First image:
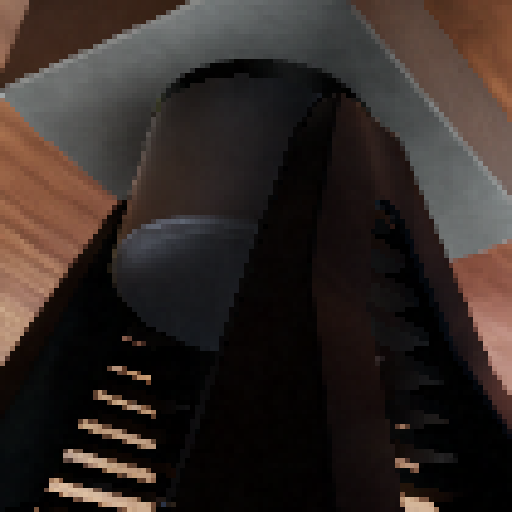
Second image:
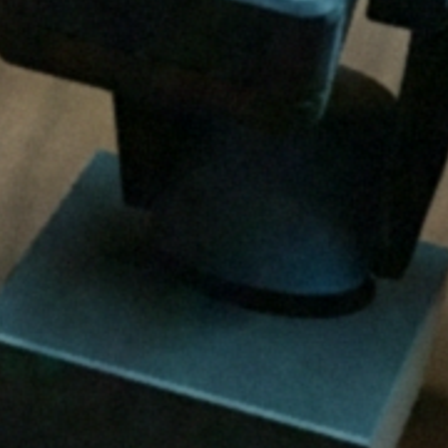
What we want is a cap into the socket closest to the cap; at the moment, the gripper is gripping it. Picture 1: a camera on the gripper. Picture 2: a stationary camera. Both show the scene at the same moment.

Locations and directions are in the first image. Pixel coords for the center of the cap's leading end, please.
[256, 155]
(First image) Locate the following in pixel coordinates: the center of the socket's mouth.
[262, 135]
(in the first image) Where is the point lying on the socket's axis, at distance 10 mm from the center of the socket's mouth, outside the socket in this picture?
[257, 189]
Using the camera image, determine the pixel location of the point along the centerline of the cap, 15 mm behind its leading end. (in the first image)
[242, 233]
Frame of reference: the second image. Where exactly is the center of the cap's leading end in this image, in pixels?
[254, 251]
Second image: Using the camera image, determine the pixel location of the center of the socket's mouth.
[264, 266]
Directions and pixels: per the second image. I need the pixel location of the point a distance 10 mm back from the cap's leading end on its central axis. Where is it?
[270, 186]
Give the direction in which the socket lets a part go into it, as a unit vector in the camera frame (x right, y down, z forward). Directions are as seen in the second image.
[-0.22, 0.90, 0.37]
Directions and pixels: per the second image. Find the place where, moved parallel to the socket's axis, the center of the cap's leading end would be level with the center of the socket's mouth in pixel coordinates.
[251, 266]
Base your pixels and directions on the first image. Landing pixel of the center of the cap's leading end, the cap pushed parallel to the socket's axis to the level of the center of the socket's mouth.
[257, 143]
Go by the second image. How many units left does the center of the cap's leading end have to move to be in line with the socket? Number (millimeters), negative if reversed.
-1.8
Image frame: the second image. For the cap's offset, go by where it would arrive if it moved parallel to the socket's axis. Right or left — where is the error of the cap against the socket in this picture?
Left
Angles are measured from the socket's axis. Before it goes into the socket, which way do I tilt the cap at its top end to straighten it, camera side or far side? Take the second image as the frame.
Camera side
